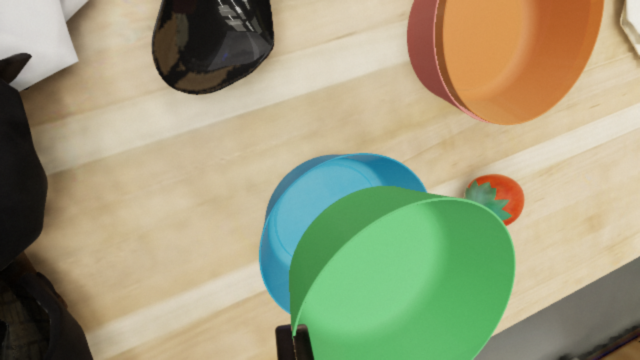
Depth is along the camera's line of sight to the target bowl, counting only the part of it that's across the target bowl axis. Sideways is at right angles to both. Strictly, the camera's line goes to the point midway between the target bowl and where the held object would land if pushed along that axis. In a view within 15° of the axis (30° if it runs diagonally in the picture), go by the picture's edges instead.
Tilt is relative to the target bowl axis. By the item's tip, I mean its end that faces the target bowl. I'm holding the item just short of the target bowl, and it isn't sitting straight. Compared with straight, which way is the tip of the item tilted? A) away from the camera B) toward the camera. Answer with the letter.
B
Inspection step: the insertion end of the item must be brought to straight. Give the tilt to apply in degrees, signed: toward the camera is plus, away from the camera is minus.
-3°
